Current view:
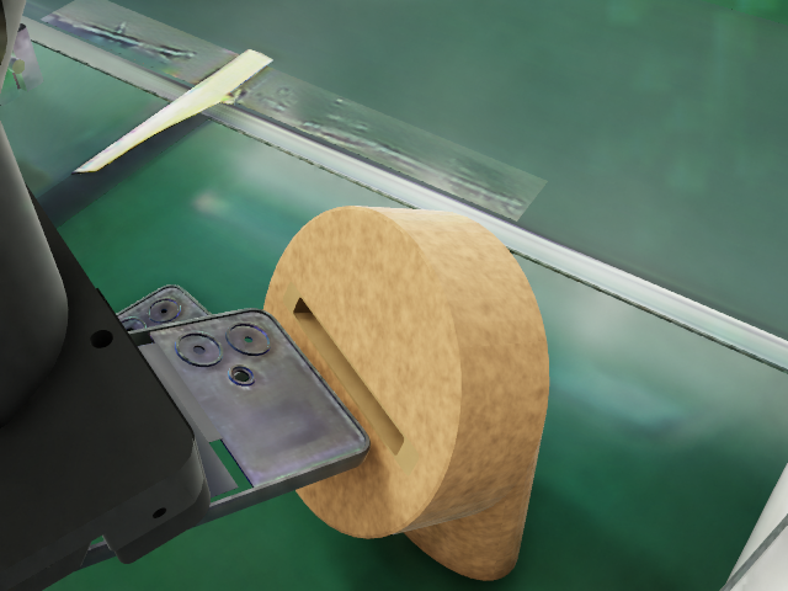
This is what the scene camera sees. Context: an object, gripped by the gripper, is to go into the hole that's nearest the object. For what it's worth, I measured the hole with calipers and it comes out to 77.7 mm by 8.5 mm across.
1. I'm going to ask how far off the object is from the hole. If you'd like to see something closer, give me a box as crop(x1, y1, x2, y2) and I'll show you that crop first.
crop(160, 230, 450, 520)
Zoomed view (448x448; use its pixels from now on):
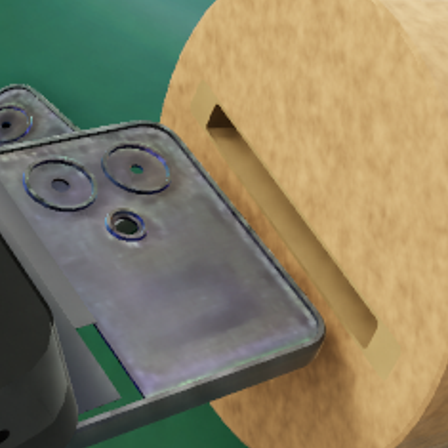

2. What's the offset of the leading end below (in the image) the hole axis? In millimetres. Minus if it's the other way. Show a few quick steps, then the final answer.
Leading end at [243, 228], hole at [285, 218]
Gap along the axis ≈ 6.0 mm
Pushed straight in, it lands at [264, 226]
Its miss has a component of 6.5 px down in the image
Scale that way ≈ 4.26 px/mm
Offset = 6.5 / 4.26 = 1.5 mm
Answer: 1.5

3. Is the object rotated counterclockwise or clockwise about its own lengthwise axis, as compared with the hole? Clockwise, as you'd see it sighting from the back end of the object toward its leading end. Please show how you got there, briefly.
Across its leading end, its midline runs from [167, 133] to [327, 334]
Matched to the hole, that would run from [166, 138] to [329, 329]
So it's rolled about 3° clockwise
Answer: clockwise

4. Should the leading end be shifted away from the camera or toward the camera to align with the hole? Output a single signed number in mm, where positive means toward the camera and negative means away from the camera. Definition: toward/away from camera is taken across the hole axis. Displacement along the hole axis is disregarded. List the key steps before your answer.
Leading end at [243, 228], hole at [285, 218]
Gap along the axis ≈ 6.0 mm
Pushed straight in, it lands at [264, 226]
Its miss has a component of 22.3 px away from the camera
Scale that way ≈ 2.51 px/mm
Offset = 22.3 / 2.51 = 8.9 mm
Answer: 8.9

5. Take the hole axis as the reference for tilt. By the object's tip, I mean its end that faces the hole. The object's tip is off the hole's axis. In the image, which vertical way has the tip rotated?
Up

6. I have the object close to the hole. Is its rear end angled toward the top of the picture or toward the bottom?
Bottom

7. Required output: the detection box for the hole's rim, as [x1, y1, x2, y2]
[205, 101, 380, 351]

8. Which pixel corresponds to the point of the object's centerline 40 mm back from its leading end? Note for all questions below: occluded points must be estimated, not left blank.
[97, 271]

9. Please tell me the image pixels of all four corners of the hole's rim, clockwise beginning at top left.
[216, 101], [380, 323], [364, 351], [205, 128]

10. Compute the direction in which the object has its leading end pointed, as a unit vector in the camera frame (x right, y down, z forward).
[0.74, -0.17, 0.65]

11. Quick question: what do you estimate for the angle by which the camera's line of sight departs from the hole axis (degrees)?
53°

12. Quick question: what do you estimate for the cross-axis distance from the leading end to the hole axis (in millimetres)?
9.0 mm
